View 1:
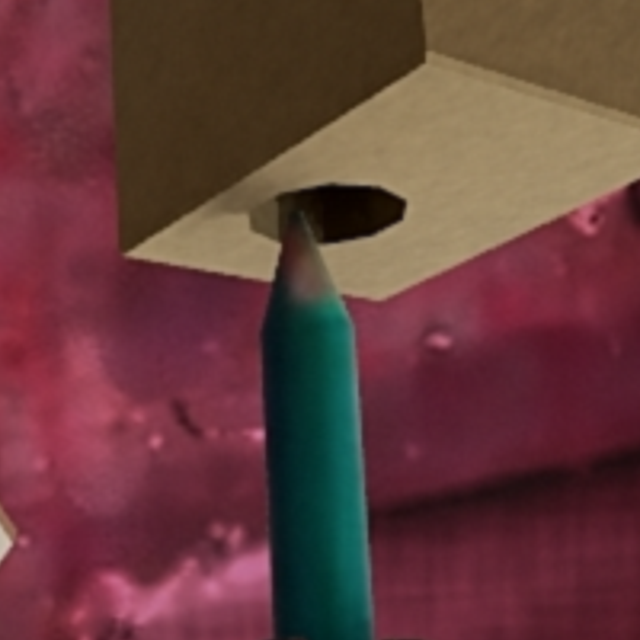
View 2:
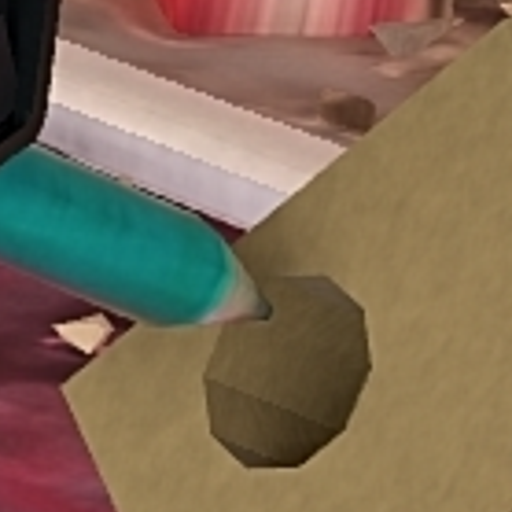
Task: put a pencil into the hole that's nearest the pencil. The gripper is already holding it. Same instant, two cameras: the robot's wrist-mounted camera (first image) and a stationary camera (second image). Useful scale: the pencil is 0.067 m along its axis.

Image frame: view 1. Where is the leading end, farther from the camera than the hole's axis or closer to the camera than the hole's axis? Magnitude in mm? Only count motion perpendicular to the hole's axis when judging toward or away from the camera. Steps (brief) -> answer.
View 1: leading end at [296, 213], hole at [327, 215]
View 2: leading end at [267, 312], hole at [286, 371]
Let g be the gap along the axis, d the offset away from view 1's camera, and s the offset to the right in view 1
s ≈ -2.3 mm
In view 1 it looks -0.4 mm out along the axis: 0.93 g + 0.37 d = -0.4
In view 2 it looks -2.8 mm across the axis (down is positive): 1.0 d - 0.06 s = -2.8
Solving: g = 0.7 mm, d = -2.9 mm
Final answer: 2.9 mm closer
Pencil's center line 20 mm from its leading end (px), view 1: [310, 478]
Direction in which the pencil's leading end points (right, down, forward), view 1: [-0.06, -0.95, 0.31]
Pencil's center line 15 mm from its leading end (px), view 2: [111, 245]
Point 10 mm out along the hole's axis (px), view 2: [186, 330]
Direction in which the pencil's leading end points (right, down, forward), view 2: [0.63, 0.24, 0.74]
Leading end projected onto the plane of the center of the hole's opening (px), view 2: [274, 315]
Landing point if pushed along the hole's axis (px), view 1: [295, 203]
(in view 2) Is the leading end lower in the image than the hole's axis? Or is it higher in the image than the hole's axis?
Higher
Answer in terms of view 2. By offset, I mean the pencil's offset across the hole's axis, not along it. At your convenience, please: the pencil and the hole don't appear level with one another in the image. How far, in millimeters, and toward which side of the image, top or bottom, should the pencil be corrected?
Toward the bottom, 2.8 mm
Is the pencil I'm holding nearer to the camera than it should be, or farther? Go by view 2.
It's farther than it should be.
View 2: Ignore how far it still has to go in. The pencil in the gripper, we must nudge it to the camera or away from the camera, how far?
To the camera, 2.5 mm.
